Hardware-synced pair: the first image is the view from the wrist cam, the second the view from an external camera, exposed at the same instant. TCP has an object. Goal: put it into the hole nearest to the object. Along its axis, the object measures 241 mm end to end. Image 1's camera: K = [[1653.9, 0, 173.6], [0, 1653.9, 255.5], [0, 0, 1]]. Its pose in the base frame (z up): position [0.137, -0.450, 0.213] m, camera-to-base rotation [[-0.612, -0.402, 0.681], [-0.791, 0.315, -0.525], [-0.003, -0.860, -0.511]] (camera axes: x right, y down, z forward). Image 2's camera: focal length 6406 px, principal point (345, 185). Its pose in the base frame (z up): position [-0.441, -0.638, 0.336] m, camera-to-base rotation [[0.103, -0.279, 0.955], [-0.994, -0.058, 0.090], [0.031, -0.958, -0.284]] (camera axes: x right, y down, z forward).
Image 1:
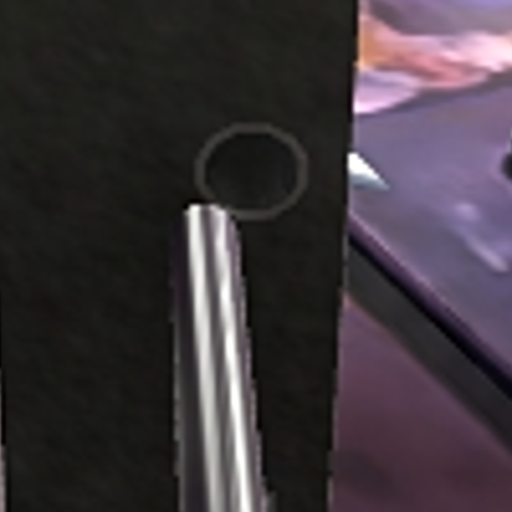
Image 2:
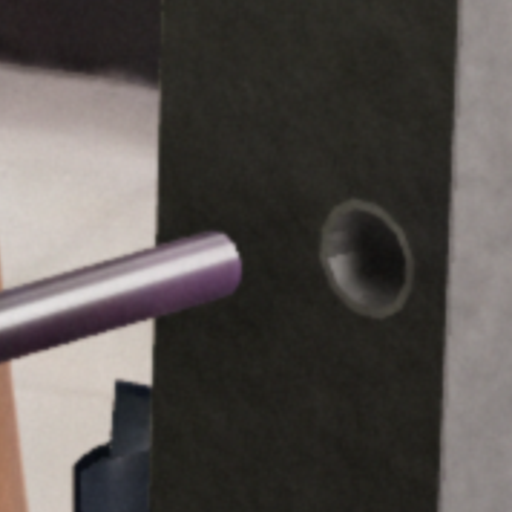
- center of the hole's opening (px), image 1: (252, 172)
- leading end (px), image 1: (202, 232)
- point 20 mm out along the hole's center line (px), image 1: (264, 250)
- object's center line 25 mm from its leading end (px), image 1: (217, 352)
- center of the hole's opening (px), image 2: (366, 259)
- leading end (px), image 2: (217, 263)
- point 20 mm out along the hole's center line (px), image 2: (252, 293)
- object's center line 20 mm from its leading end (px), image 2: (100, 301)
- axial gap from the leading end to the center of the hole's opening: 18.2 mm
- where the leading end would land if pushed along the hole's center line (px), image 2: (321, 232)
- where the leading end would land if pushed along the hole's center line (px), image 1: (195, 161)

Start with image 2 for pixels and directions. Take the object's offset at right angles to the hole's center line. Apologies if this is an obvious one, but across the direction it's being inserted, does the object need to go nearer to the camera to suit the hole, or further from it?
nearer

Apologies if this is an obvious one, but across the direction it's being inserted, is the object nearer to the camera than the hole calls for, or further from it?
further
